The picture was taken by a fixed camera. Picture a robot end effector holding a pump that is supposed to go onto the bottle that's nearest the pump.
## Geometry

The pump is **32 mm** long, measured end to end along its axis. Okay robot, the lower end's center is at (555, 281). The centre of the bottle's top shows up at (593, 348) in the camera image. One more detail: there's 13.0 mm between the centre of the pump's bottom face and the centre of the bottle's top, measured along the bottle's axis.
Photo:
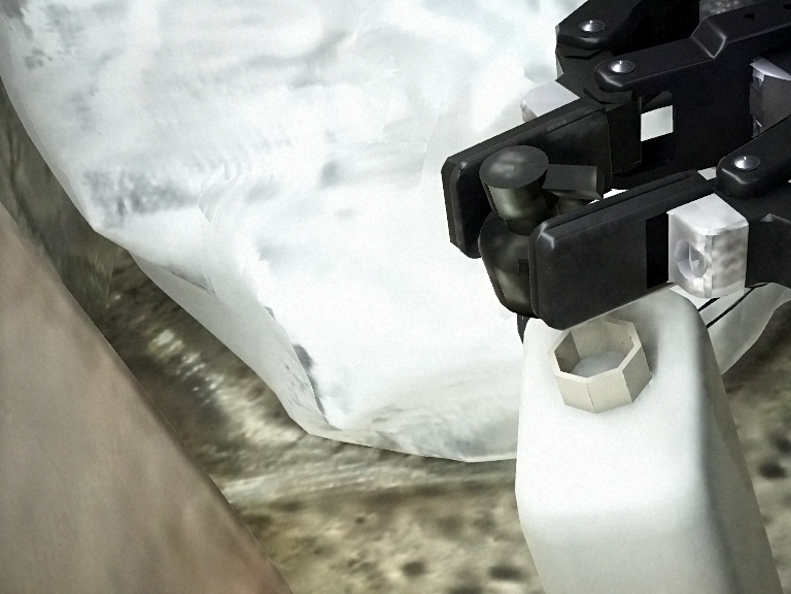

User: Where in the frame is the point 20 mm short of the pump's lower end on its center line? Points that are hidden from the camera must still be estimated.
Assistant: (527, 207)
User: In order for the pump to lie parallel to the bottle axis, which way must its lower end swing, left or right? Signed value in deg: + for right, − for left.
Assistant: -1.2
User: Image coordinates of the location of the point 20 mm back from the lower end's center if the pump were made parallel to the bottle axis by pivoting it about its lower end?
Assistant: (529, 206)
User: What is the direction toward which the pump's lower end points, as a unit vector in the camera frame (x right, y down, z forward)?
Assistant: [0.31, 0.73, 0.61]
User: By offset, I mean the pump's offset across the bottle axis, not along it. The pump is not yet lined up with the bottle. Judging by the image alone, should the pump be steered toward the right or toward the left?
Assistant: Toward the right
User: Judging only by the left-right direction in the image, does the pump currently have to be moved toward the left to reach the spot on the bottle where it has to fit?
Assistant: No
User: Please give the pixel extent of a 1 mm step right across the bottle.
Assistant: 5.0
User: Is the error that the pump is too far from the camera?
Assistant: Yes
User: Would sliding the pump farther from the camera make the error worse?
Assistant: Yes
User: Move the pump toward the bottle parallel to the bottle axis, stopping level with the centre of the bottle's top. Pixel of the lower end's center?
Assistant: (571, 328)
